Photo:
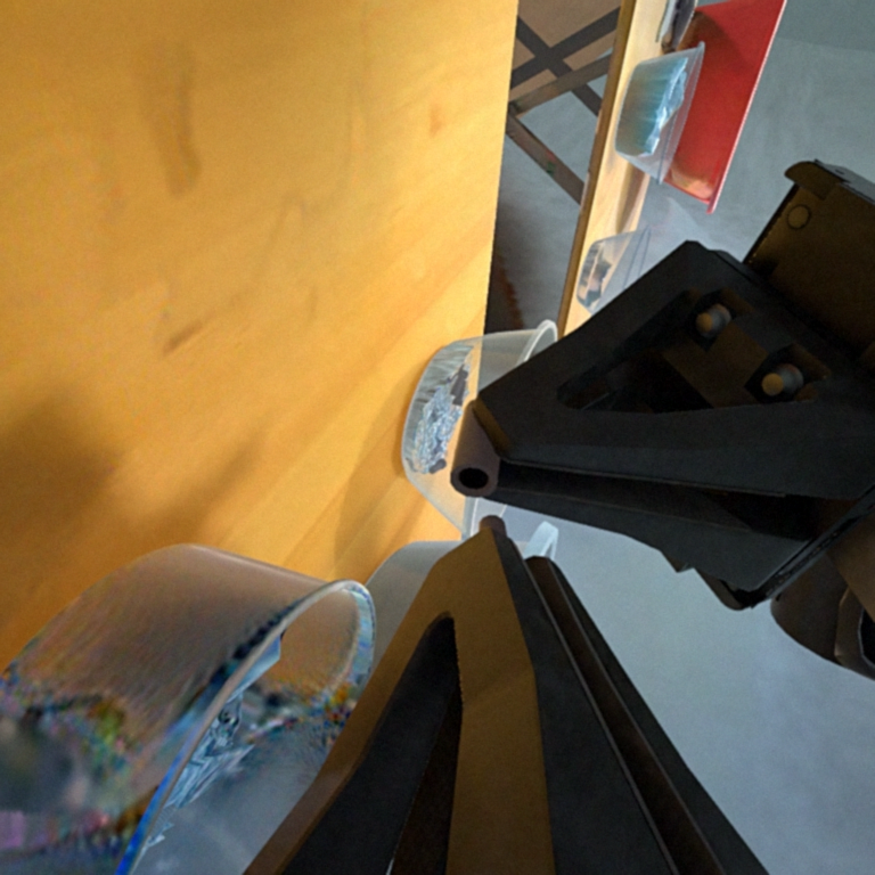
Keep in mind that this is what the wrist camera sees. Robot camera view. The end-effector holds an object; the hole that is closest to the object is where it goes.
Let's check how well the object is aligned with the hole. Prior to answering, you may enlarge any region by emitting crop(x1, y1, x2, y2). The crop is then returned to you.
crop(430, 430, 570, 570)
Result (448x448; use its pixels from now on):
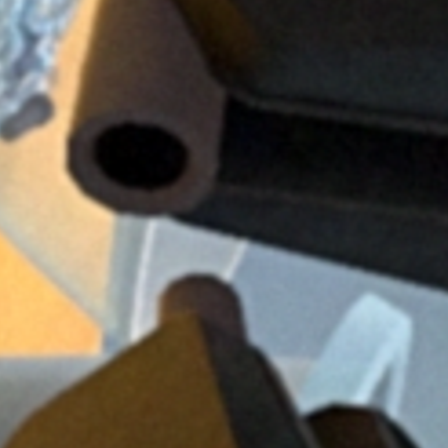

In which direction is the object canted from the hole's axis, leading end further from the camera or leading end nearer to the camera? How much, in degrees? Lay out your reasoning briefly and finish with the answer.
If it were straight, the object would be seen about 47° from end-on
It's seen about 36° from end-on
Its rear end leans 47 - 36 = 11° nearer to the camera, so its leading end points further from the camera
So: 11° further

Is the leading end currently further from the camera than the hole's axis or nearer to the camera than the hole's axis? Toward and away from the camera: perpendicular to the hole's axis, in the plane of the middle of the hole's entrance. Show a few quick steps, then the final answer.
Leading end at (198, 306), hole at (139, 164)
Gap along the axis ≈ 7.2 mm
Pushed straight in, it lands at (212, 213)
Its miss has a component of 36.6 px further from the camera
Scale that way ≈ 12.98 px/mm
Offset = 36.6 / 12.98 = 2.8 mm
So: further
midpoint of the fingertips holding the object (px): (217, 428)
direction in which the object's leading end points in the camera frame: [0.03, -0.47, 0.88]
